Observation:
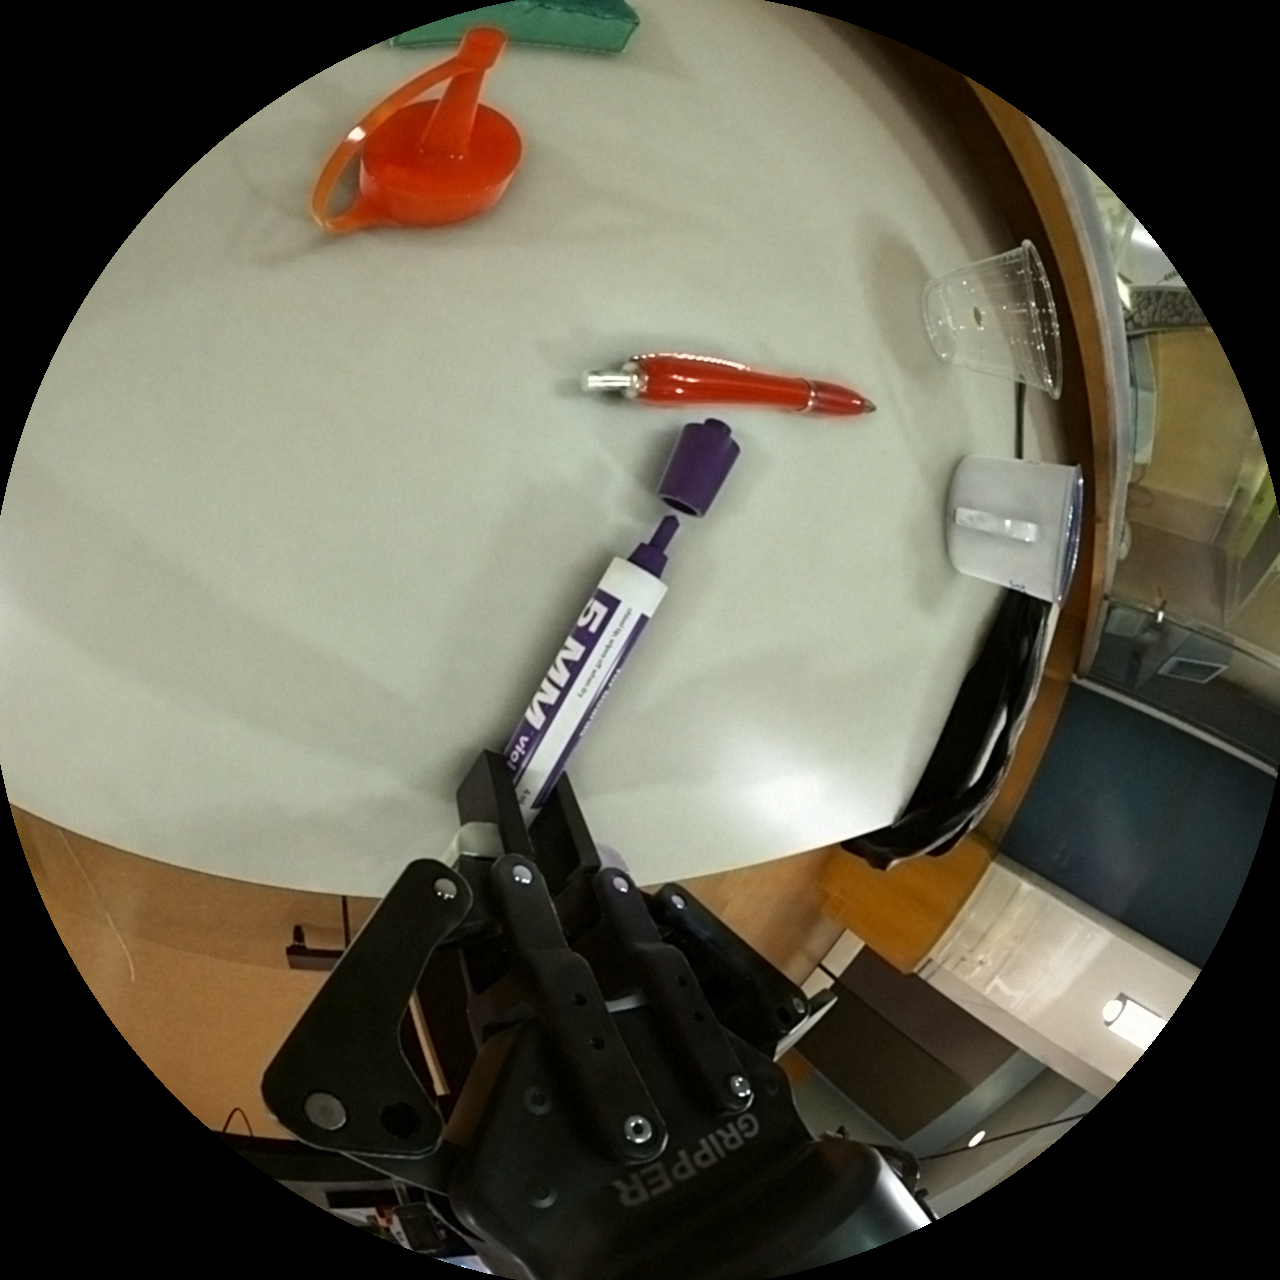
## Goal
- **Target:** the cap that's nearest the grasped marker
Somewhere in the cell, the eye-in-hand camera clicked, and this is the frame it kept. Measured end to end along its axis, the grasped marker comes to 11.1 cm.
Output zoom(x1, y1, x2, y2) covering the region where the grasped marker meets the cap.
zoom(580, 460, 730, 610)
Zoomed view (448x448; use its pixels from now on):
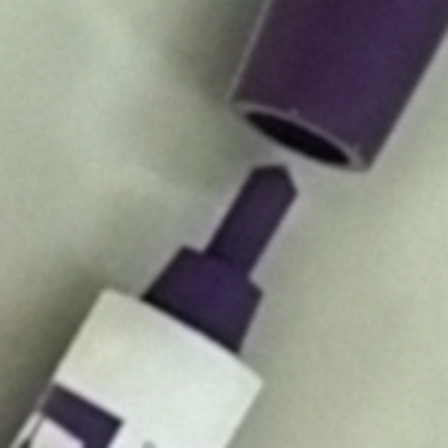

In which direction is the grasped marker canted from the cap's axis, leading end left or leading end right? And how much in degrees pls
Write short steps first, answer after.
Leading end at [286, 163]
20 mm back along its center line: [179, 344]
If it were straight, that would be at [196, 353]
The difference has a component of 19.2 px left
At about 10.78 px/mm, that's 19.2 / 10.78 = 1.8 mm
Its back end leans asin(1.8 / 20) = 5° that way, so its leading end points right
=> 5° right

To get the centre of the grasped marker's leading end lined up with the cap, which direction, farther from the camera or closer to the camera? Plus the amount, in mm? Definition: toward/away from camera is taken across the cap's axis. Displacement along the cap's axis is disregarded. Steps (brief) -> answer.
Leading end at [286, 163], cap at [297, 138]
Gap along the axis ≈ 3.6 mm
Pushed straight in, it lands at [302, 130]
Its miss has a component of 9.2 px closer to the camera
Scale that way ≈ 2.42 px/mm
Offset = 9.2 / 2.42 = 3.8 mm
=> 3.8 mm farther
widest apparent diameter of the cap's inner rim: 115 px
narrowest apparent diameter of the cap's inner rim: 26 px
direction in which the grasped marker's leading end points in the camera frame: [0.50, -0.86, -0.04]
